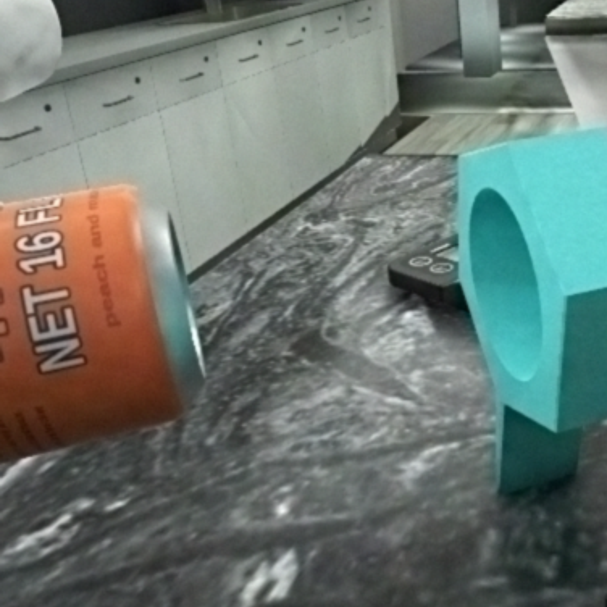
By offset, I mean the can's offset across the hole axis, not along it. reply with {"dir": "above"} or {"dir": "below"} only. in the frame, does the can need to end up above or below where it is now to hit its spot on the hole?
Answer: {"dir": "below"}
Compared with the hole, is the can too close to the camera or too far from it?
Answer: Too close
